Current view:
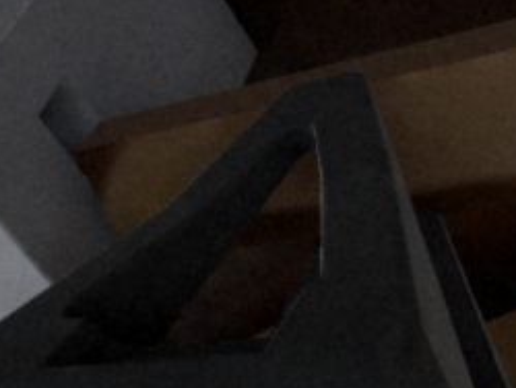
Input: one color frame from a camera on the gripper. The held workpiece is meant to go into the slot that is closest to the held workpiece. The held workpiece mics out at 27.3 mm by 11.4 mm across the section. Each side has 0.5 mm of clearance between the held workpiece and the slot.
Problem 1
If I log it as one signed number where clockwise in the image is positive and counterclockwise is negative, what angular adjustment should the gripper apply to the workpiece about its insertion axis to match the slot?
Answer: -14°
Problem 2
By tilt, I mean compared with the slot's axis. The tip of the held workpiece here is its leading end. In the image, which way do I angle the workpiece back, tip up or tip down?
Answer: Tip up
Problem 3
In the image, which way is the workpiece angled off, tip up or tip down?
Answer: Tip down
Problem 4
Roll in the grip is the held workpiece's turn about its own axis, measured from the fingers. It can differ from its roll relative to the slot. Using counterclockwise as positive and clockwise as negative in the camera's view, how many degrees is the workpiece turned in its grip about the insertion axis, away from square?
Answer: -12°
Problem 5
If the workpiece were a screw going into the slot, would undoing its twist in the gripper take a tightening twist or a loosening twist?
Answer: It would take a loosening twist of 12 degrees.
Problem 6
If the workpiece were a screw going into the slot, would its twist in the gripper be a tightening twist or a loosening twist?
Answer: It would be a tightening twist of 12 degrees.
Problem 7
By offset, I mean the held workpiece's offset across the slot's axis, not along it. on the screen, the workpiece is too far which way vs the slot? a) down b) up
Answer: a
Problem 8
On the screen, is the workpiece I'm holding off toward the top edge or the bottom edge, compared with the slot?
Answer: bottom
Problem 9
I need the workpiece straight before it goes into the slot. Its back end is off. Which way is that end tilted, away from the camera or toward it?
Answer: Away from the camera.
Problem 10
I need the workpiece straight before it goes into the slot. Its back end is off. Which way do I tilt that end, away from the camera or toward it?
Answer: Toward the camera.
